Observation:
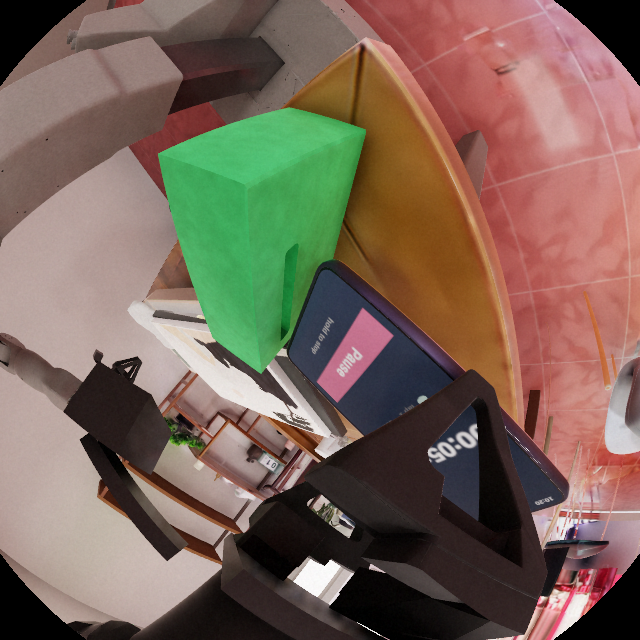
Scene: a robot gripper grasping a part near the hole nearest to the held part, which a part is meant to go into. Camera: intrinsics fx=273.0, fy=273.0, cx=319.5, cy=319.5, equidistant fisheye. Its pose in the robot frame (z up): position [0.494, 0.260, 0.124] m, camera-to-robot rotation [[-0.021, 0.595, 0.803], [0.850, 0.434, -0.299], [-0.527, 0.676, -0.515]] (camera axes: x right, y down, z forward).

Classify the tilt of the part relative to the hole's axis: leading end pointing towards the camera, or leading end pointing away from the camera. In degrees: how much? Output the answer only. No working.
8 degrees away

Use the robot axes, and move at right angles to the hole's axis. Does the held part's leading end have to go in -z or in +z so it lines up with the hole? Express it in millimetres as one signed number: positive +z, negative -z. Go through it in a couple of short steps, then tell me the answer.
Move down in the image ≈ -0.3 mm, along [0.51, -0.08, 0.85]
Move away from the camera ≈ -2.6 mm, along [0.85, -0.12, -0.52]
z: -0.3 × 0.85 + -2.6 × -0.52 = 1.1 mm
Final answer: 1.1

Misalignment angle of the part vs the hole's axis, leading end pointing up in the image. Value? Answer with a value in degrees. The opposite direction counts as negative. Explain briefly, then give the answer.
Leading end at x=303, y=311
50 mm back along its center line: x=372, y=378
If it were straight, that would be at x=384, y=361
The difference has a component of 20.0 px down in the image
At about 2.0 px/mm, that's 20.0 / 2.0 = 10.0 mm
Its tail end leans asin(10.0 / 50) = 12° that way, so its leading end points up in the image
Final answer: 12

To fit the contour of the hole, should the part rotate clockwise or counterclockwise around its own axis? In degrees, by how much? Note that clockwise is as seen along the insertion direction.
13 degrees counterclockwise

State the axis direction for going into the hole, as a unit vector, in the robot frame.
[-0.15, -0.99, 0.00]

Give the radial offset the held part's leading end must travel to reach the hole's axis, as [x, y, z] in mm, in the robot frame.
[-2.3, 0.3, 1.1]

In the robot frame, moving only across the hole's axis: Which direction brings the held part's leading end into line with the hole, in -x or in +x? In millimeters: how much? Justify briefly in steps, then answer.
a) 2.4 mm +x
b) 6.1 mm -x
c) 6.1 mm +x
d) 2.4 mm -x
Move down in the image ≈ -0.3 mm, along [0.51, -0.08, 0.85]
Move away from the camera ≈ -2.6 mm, along [0.85, -0.12, -0.52]
x: -0.3 × 0.51 + -2.6 × 0.85 = -2.4 mm
Final answer: d

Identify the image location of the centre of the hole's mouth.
x=287, y=301

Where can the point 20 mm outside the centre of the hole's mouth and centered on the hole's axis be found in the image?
x=319, y=320

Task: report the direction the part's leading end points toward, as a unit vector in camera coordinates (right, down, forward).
[-0.69, -0.66, 0.30]

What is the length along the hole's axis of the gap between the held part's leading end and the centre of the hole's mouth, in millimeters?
9.8

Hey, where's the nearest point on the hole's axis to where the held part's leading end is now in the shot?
x=302, y=310

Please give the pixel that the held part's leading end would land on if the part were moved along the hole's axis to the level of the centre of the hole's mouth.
x=288, y=302
